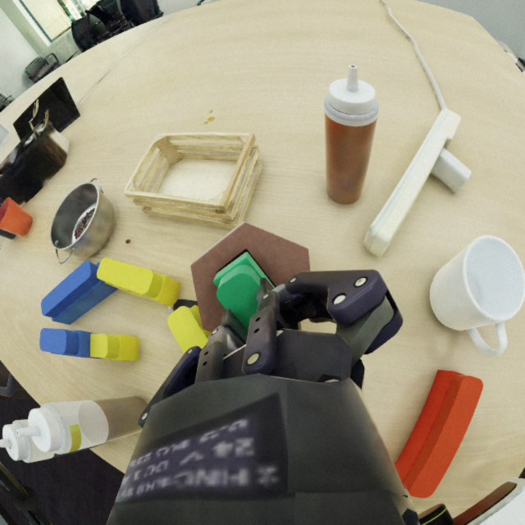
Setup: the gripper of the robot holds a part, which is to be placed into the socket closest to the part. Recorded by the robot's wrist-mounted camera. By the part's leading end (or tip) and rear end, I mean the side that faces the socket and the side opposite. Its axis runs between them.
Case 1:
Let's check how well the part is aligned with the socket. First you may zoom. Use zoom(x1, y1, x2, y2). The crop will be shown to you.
zoom(180, 240, 310, 370)
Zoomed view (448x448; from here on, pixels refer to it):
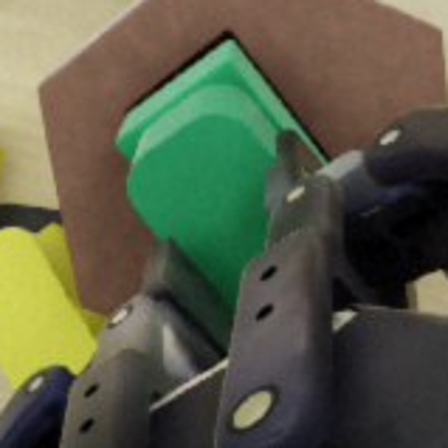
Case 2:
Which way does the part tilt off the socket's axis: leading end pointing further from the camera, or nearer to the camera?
Nearer
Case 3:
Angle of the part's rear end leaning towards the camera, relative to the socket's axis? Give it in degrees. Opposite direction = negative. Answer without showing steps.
-4
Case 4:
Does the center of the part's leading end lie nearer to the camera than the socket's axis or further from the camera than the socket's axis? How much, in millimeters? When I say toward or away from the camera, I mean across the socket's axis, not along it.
Nearer, 0.7 mm
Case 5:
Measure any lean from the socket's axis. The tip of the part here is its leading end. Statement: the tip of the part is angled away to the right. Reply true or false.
true
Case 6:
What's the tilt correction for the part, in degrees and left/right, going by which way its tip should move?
5° left
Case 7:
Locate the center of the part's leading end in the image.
(258, 181)
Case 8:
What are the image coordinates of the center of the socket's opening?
(256, 173)
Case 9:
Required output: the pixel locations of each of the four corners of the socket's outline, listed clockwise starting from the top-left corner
(120, 112), (228, 27), (386, 229), (283, 306)
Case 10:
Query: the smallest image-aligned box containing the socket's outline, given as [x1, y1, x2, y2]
[120, 27, 386, 306]
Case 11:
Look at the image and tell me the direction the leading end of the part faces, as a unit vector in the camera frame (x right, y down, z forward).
[-0.04, -0.26, 0.97]
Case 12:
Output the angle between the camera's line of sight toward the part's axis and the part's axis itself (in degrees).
22°
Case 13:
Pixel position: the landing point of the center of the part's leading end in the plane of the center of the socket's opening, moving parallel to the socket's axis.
(256, 170)
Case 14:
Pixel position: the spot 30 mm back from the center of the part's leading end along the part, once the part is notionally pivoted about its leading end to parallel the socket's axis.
(269, 223)
